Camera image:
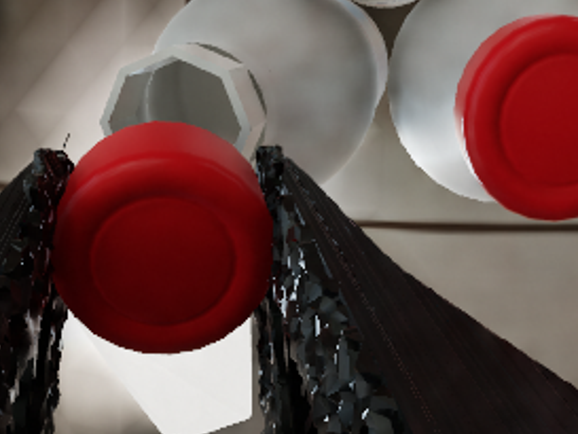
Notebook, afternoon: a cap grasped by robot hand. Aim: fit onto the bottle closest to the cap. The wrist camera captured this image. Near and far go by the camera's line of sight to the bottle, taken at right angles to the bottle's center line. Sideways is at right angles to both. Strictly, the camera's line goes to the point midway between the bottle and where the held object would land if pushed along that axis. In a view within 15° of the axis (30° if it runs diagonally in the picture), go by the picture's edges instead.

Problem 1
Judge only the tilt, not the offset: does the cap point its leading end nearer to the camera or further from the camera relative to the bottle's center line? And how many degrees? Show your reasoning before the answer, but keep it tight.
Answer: Leading end at (162, 220)
10 mm back along its center line: (162, 250)
If it were straight, that would be at (136, 240)
The difference has a component of 15.5 px nearer to the camera
At about 6.98 px/mm, that's 15.5 / 6.98 = 2.2 mm
Its back end leans asin(2.2 / 10) = 13° that way, so its leading end points further from the camera
So: 13 degrees further

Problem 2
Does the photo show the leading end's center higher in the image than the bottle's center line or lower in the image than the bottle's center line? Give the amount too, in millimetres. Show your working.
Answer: Leading end at (162, 220), bottle at (172, 126)
Gap along the axis ≈ 8.5 mm
Pushed straight on, it lands at (182, 206)
Its miss has a component of 74.5 px toward the bottom of the picture
Scale that way ≈ 6.58 px/mm
Offset = 74.5 / 6.58 = 11.3 mm
So: 11.3 mm lower

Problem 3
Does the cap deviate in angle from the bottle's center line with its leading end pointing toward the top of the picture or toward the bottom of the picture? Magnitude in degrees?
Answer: 16 degrees up
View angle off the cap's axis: 23 degrees
